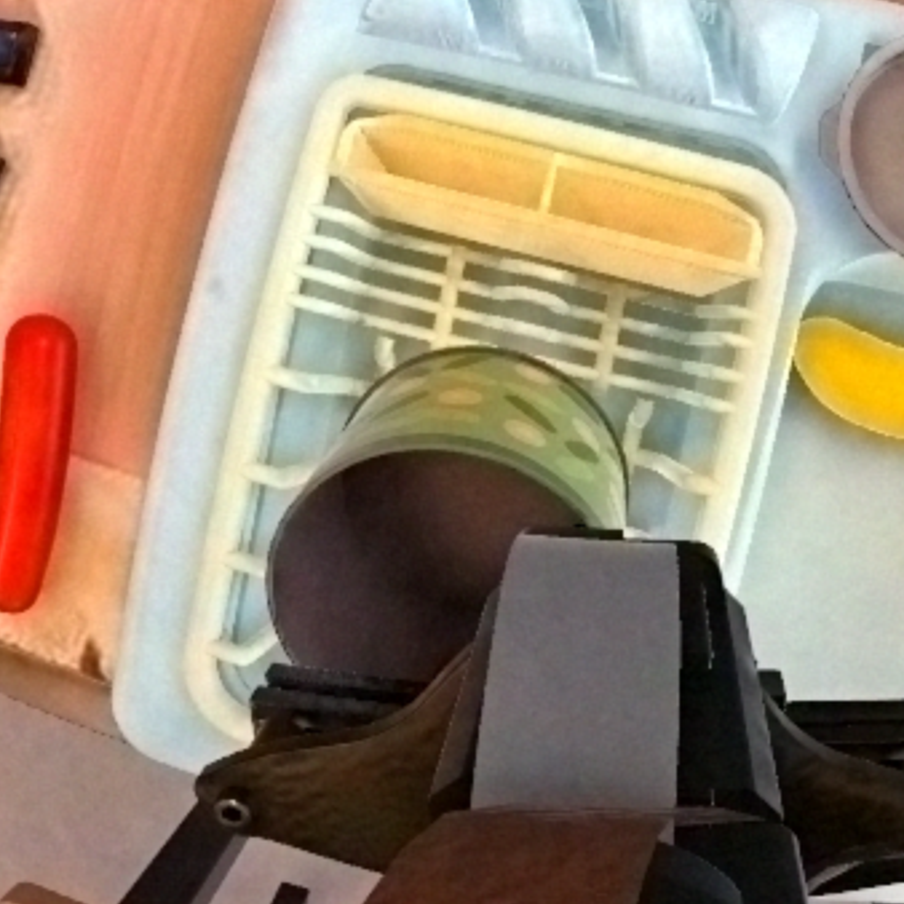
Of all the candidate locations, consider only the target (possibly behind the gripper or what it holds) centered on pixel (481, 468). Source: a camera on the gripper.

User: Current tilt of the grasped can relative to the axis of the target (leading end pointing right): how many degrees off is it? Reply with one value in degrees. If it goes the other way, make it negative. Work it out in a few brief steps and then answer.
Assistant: Leading end at (480,486)
50 mm back along its center line: (445,597)
If it were straight, that would be at (465,524)
The difference has a component of 21.5 px left
At about 5.68 px/mm, that's 21.5 / 5.68 = 3.8 mm
Its rear end leans asin(3.8 / 50) = 4° that way, so its leading end points right
=> 4

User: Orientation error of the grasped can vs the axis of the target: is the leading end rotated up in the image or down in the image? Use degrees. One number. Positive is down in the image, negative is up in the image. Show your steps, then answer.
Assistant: Leading end at (480,486)
50 mm back along its center line: (445,597)
If it were straight, that would be at (465,524)
The difference has a component of 75.7 px down in the image
At about 5.48 px/mm, that's 75.7 / 5.48 = 13.8 mm
Its rear end leans asin(13.8 / 50) = 16° that way, so its leading end points up in the image
=> -16
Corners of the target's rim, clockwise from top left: (340,94), (779,198), (629,812), (200,706)
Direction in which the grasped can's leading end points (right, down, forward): [0.05, -0.16, 0.99]

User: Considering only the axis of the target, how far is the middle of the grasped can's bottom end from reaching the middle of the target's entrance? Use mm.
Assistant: Unclear from nearly end-on: probably 22 to 49 mm. A side view would help.
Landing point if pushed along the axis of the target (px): (486,472)
